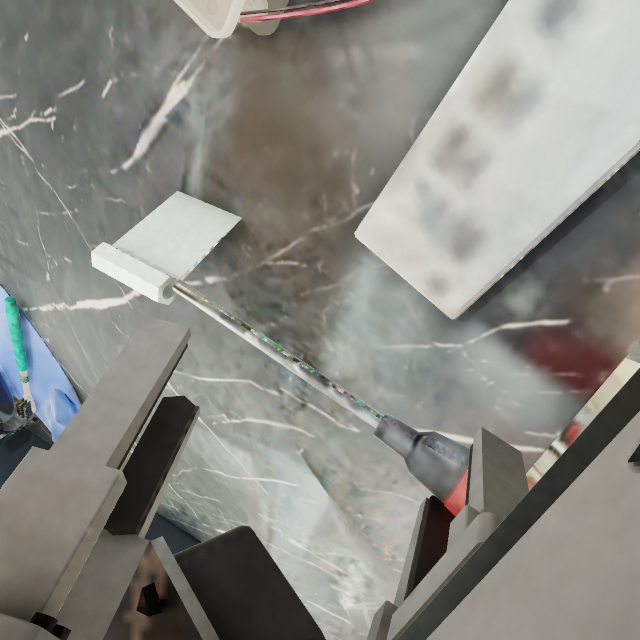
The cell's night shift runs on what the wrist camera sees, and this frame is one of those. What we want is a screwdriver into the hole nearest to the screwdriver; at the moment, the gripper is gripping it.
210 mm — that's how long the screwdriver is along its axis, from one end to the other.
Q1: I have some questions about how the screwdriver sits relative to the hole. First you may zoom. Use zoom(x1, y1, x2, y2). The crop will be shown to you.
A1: zoom(120, 210, 220, 310)
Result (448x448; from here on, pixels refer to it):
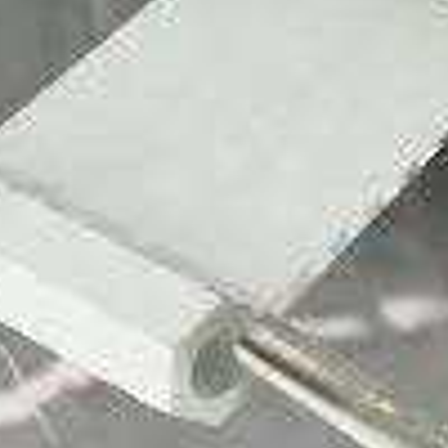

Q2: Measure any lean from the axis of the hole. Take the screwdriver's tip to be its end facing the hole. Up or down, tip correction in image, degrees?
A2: Down 6°

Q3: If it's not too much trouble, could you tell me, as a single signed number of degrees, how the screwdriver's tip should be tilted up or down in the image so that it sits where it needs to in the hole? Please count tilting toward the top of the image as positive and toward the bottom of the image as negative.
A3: -6°
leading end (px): [253, 334]
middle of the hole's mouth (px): [220, 363]
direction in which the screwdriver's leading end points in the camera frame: [-0.79, -0.51, 0.33]
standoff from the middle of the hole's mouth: 2.0 mm
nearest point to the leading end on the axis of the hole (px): [235, 372]
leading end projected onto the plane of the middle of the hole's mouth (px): [238, 326]
